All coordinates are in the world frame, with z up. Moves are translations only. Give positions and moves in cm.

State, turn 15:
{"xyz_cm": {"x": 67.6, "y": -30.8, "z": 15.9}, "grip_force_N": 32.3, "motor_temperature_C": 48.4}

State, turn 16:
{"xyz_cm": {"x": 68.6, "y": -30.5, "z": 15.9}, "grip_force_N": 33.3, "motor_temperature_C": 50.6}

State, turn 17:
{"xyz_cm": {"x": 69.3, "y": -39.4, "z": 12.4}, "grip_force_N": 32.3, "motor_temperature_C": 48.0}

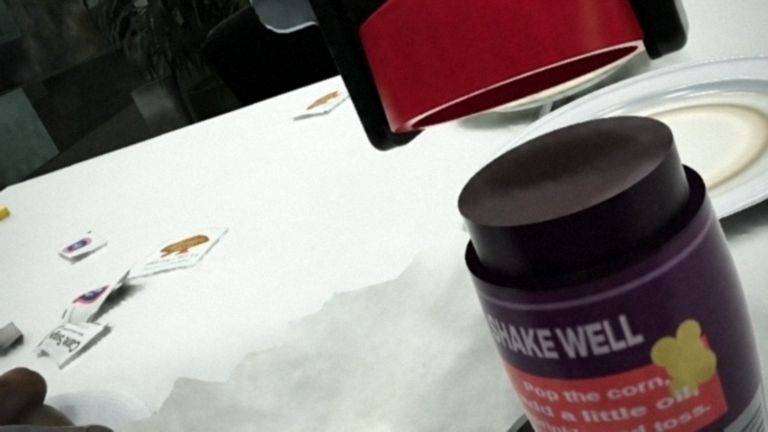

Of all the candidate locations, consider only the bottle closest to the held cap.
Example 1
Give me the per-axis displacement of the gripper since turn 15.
{"x": 1.7, "y": -8.6, "z": -3.5}
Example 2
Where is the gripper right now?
{"x": 69.3, "y": -39.4, "z": 12.4}
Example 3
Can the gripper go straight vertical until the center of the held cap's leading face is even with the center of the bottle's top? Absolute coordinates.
{"x": 69.3, "y": -39.4, "z": 10.6}
